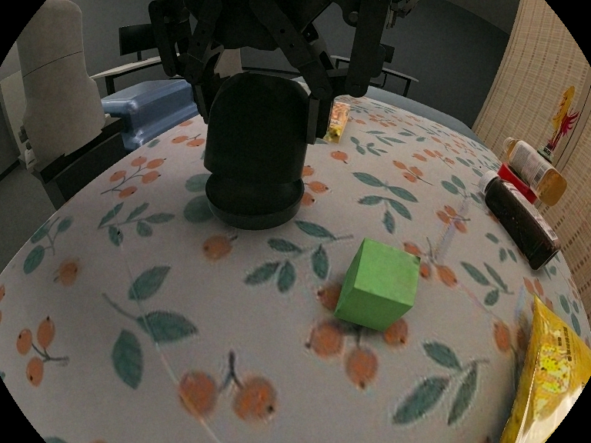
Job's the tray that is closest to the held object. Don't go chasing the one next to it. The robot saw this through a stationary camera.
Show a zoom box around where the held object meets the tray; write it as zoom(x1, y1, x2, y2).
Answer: zoom(130, 0, 400, 270)
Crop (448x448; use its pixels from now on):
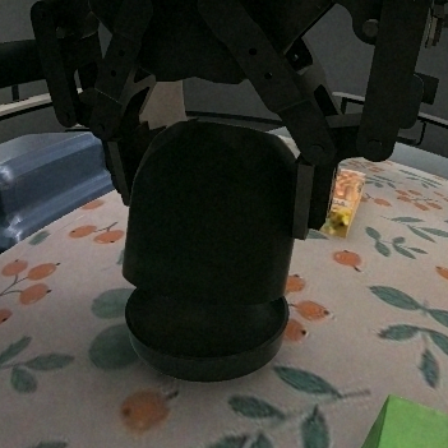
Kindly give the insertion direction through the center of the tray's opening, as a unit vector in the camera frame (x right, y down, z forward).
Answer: [-0.12, 0.71, 0.70]
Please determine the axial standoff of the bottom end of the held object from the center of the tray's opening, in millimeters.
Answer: 19.5 mm
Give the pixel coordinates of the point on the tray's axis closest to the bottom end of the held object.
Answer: (208, 270)
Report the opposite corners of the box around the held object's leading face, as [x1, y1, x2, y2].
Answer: [122, 254, 285, 305]
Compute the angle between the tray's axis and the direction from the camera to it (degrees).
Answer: 55°
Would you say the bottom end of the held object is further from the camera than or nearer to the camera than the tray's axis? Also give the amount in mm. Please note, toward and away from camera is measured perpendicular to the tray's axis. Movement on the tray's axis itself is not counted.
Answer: Nearer, 4.2 mm
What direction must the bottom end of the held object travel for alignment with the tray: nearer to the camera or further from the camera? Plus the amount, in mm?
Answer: Further, 4.2 mm
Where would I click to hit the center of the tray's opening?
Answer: (207, 303)
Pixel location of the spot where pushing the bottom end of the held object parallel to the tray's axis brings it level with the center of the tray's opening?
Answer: (204, 308)
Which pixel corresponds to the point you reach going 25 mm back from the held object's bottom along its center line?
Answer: (212, 222)
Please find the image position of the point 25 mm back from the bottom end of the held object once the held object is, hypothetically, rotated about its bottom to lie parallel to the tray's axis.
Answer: (205, 226)
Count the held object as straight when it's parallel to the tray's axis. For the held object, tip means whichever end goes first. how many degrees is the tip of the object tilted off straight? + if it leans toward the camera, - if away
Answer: +15°
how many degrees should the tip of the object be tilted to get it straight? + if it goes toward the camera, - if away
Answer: -15°
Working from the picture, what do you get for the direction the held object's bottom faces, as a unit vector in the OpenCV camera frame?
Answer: [-0.19, 0.86, 0.47]
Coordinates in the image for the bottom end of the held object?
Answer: (204, 275)
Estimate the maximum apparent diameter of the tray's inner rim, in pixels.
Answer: 155 px
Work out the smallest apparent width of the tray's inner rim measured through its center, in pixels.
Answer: 92 px
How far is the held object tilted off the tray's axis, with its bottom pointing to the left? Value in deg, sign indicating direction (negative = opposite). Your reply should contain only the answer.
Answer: 6
